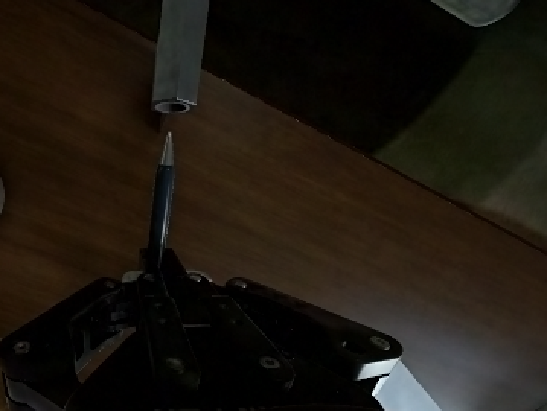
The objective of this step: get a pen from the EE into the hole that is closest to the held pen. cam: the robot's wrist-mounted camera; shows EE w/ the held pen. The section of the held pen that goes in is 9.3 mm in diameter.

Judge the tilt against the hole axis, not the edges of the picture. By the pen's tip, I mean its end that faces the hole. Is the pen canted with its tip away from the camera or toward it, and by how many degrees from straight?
Tip toward the camera, 14°
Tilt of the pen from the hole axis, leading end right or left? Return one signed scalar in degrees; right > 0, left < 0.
0
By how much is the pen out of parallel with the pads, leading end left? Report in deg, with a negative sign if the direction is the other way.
0
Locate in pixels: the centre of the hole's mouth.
(172, 107)
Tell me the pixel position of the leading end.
(169, 130)
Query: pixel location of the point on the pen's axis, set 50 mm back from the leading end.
(158, 230)
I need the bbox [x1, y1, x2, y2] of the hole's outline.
[158, 102, 186, 112]
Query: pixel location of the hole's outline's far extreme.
(171, 112)
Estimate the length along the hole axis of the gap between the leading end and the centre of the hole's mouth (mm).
9 mm
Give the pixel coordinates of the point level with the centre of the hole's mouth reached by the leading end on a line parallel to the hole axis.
(172, 108)
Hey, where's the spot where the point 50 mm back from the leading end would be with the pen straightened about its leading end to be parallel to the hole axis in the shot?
(158, 236)
